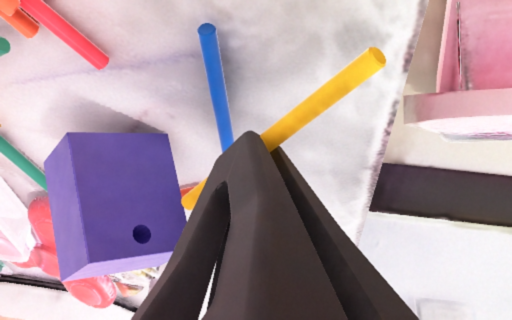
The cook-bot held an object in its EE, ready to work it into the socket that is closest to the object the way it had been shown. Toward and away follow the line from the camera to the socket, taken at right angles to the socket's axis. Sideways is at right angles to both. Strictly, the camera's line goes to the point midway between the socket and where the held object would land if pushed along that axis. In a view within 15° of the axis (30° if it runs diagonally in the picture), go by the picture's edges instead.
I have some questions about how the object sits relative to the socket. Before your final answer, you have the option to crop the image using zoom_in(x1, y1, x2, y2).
zoom_in(120, 170, 220, 270)
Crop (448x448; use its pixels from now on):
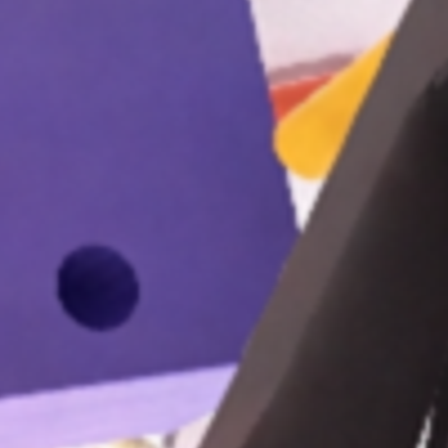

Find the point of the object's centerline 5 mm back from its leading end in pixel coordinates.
(343, 119)

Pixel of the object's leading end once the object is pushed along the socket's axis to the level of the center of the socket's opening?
(176, 231)

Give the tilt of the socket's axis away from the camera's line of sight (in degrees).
29°

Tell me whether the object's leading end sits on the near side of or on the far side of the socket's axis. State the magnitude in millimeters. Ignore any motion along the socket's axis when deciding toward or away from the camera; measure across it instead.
Far side, 8 mm

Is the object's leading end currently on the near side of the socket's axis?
No

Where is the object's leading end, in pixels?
(304, 149)

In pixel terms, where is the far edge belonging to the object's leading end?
(329, 133)

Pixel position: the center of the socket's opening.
(98, 287)
